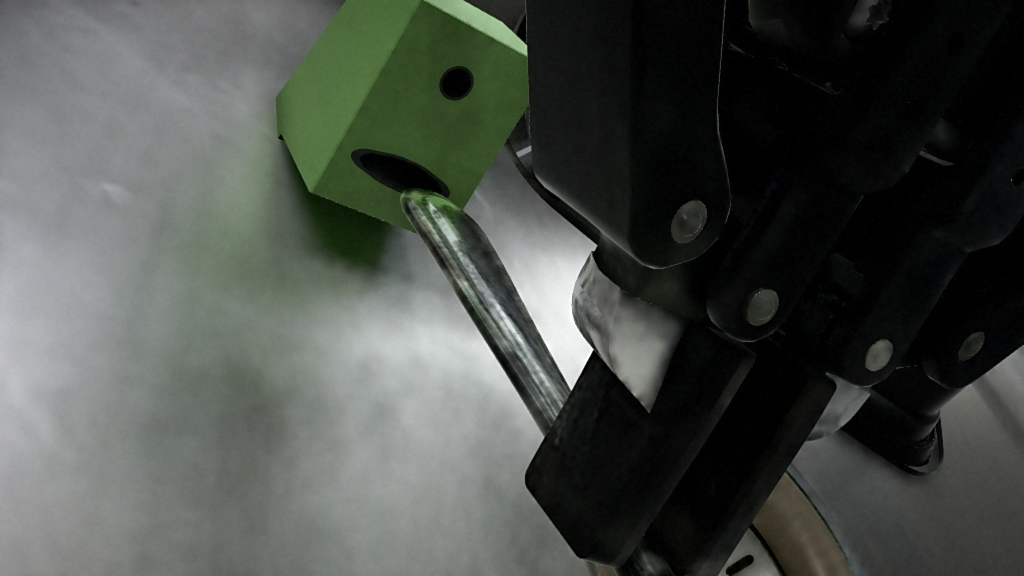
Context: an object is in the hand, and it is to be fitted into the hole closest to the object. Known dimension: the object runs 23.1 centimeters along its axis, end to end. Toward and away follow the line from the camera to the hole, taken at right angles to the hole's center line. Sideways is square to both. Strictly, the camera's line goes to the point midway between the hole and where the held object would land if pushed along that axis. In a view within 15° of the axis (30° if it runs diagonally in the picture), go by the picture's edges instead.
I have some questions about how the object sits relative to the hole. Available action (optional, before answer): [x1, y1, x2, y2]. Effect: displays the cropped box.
[210, 60, 540, 390]
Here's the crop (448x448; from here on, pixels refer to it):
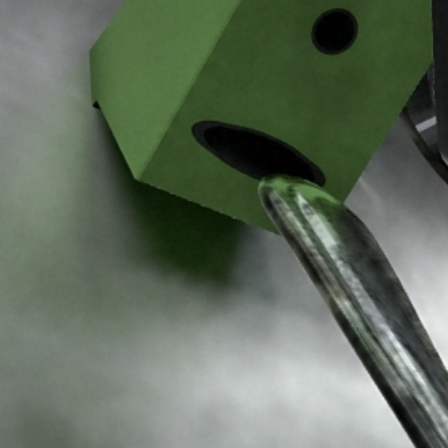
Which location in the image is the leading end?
[299, 184]
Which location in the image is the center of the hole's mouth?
[260, 156]
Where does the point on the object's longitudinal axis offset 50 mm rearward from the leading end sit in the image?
[405, 367]
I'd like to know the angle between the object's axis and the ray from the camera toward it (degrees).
35.9°
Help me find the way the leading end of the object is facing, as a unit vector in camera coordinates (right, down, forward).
[-0.35, -0.57, 0.74]
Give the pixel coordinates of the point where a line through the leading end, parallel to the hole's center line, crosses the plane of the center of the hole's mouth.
[271, 141]
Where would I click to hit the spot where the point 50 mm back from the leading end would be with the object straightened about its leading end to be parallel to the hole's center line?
[411, 350]
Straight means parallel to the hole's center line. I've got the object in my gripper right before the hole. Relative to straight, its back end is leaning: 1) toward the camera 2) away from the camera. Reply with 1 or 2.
2
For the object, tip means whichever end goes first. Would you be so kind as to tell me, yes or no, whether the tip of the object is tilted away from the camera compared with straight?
No
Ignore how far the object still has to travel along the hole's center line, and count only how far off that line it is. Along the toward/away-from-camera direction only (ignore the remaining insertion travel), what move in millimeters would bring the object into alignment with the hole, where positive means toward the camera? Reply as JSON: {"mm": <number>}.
{"mm": -1.3}
